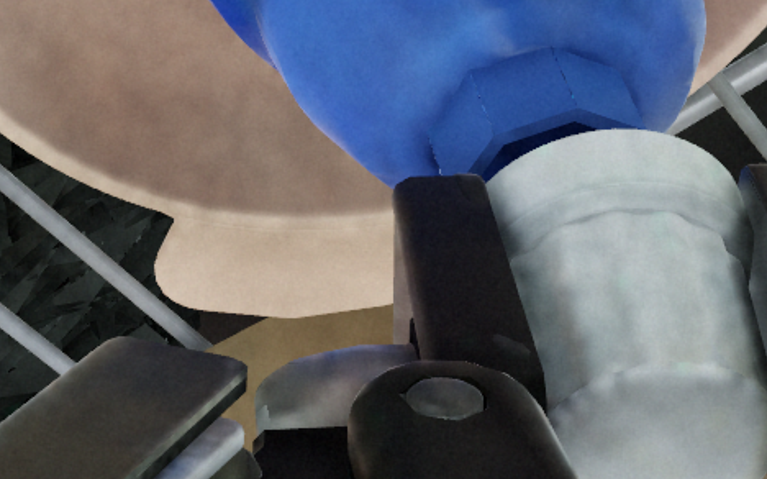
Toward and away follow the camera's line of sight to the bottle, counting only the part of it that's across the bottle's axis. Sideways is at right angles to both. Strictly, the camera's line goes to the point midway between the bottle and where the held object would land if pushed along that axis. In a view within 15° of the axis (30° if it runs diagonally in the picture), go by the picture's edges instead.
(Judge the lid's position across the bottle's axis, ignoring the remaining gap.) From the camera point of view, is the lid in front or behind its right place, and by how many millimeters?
In front, 3 mm
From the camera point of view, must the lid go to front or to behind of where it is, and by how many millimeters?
To behind, 3 mm
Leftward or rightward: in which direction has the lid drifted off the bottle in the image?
Rightward
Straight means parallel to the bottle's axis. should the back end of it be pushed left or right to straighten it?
right
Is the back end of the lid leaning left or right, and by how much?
Left, 6°
